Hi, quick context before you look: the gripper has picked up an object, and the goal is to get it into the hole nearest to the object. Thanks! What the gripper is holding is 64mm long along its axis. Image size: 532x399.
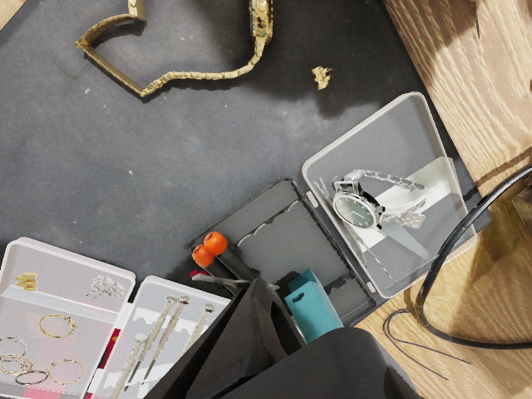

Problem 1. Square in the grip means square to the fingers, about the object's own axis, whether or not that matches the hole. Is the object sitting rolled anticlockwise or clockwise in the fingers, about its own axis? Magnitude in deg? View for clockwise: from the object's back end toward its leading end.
11° clockwise

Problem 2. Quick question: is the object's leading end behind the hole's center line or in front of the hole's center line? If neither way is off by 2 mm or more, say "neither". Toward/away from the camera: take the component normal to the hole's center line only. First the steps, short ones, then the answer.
Leading end at (274, 289), hole at (298, 298)
Gap along the axis ≈ 15.6 mm
Pushed straight in, it lands at (285, 291)
Its miss has a component of 13.2 px away from the viewer
Scale that way ≈ 1.6 px/mm
Offset = 13.2 / 1.6 = 8.2 mm
=> behind

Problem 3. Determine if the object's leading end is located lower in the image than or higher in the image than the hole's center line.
higher

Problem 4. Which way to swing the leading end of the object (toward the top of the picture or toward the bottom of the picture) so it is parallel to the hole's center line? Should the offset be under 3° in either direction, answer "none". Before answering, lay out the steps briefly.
Leading end at (274, 289)
50 mm back along its center line: (219, 280)
If it were straight, that would be at (220, 279)
The difference has a component of 1.6 px toward the bottom of the picture
At about 2.66 px/mm, that's 1.6 / 2.66 = 0.6 mm
Its back end leans asin(0.6 / 50) = 1° that way, so its leading end points toward the top of the picture
=> none

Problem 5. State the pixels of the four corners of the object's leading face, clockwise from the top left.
(268, 290), (279, 286), (280, 288), (269, 292)

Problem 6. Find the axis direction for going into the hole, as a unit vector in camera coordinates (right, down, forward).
[0.46, 0.35, 0.82]

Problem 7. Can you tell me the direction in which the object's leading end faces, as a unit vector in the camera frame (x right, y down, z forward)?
[0.46, 0.34, 0.82]

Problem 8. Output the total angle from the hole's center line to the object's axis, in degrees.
1
